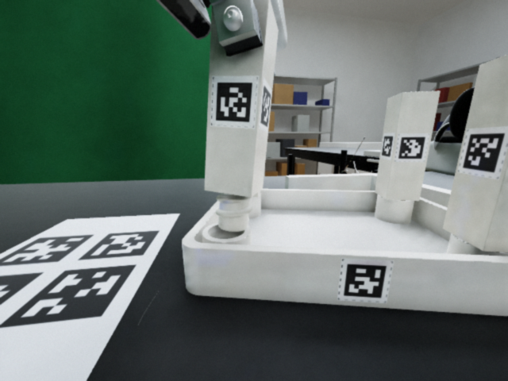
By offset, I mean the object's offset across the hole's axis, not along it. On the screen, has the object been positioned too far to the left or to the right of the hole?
It has been positioned too far to the right.
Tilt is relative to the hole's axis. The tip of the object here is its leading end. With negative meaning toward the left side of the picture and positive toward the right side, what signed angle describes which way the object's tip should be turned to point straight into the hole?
+5°
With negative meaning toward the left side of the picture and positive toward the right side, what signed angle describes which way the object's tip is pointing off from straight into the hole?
-5°
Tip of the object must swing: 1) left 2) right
2
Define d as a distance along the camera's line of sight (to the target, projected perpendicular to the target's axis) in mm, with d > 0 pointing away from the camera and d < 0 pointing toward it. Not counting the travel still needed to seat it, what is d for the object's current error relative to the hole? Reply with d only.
2.7
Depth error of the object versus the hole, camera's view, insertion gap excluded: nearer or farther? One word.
farther
